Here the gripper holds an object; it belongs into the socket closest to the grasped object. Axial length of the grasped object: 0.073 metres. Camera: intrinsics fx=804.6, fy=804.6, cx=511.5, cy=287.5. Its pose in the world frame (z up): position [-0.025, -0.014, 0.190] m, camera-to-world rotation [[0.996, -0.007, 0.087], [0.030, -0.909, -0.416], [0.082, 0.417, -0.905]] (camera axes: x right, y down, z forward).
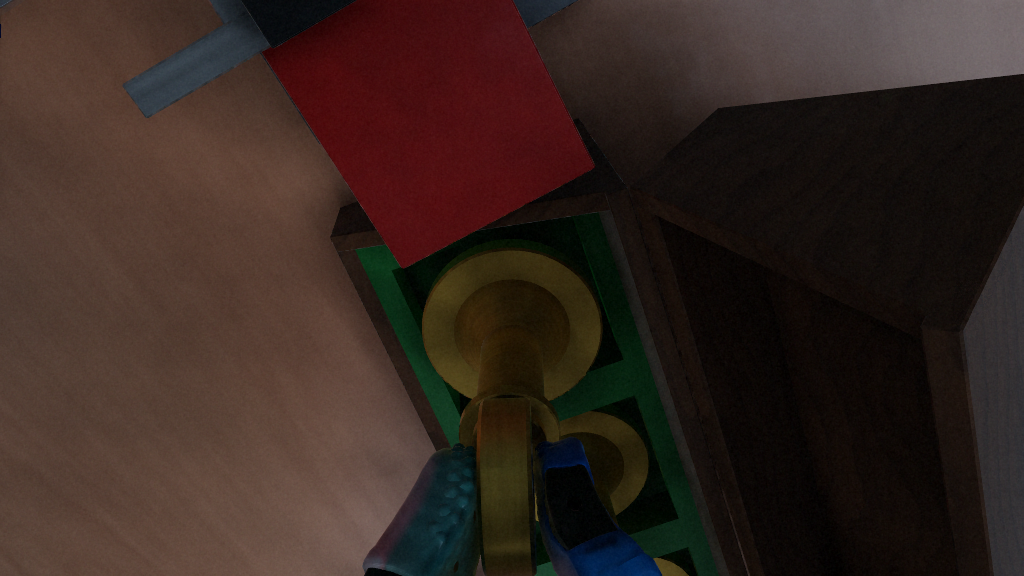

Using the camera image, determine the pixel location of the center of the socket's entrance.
[512, 316]
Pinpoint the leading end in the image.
[512, 320]
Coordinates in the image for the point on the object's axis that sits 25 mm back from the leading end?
[511, 376]
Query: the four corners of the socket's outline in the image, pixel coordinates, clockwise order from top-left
[390, 270], [570, 203], [624, 360], [459, 418]
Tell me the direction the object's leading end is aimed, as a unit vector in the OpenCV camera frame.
[0.01, -0.41, 0.91]
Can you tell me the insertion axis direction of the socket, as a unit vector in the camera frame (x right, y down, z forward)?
[-0.08, -0.42, 0.91]
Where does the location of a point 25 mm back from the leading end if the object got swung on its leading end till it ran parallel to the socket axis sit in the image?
[522, 377]
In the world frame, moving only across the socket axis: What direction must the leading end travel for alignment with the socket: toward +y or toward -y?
-y
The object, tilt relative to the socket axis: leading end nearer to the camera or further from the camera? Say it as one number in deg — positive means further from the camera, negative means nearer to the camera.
1
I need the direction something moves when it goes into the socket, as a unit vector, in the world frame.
[0.00, 0.00, -1.00]
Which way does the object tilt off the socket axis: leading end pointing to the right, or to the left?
Right
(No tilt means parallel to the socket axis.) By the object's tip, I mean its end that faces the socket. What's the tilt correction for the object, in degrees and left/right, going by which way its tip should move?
5° left
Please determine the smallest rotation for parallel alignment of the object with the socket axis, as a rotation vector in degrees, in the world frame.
[0, 5, 0]
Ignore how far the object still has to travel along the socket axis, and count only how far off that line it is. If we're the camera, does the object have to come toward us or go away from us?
away from us
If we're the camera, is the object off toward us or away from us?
toward us
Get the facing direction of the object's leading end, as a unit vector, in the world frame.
[0.09, 0.00, -1.00]
